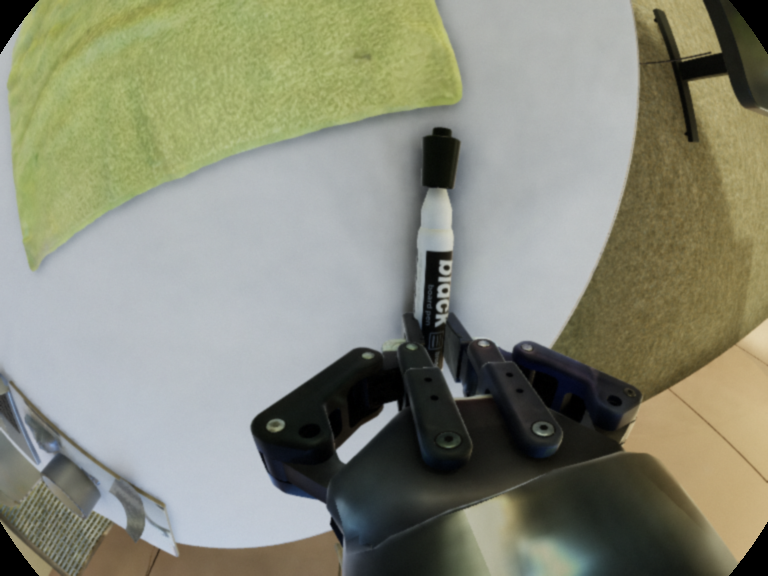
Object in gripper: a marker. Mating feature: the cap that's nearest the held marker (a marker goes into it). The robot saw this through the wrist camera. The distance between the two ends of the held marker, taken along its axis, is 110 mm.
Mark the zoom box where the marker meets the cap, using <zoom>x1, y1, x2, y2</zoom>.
<zoom>370, 150, 500, 280</zoom>
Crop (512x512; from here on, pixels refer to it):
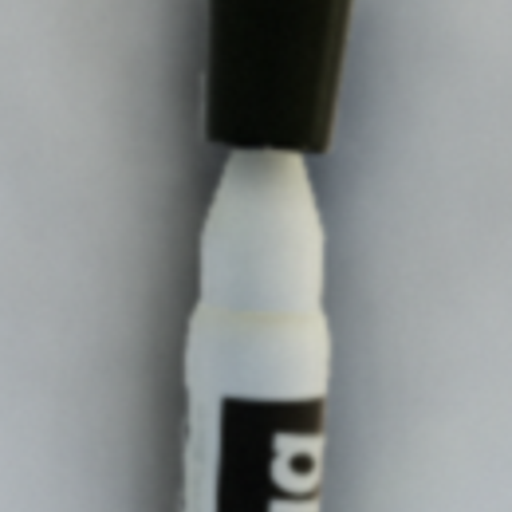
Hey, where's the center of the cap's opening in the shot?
[266, 144]
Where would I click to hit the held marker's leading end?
[266, 151]
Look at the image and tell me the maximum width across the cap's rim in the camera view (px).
124 px
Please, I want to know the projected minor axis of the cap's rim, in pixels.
5 px
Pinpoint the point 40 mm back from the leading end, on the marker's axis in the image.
[250, 478]
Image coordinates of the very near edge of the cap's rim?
[266, 142]
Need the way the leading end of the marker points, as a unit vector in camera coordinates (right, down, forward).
[0.02, -0.95, -0.30]
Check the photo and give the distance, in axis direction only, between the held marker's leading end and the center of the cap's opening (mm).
1 mm
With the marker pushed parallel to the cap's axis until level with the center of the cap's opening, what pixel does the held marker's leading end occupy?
[267, 144]
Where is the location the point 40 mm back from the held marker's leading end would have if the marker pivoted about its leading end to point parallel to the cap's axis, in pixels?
[232, 476]
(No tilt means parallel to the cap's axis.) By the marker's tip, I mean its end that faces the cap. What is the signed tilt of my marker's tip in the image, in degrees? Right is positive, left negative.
-3°
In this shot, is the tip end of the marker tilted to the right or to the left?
It's tilted to the left.
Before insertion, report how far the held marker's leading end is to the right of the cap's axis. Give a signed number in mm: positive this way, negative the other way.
0
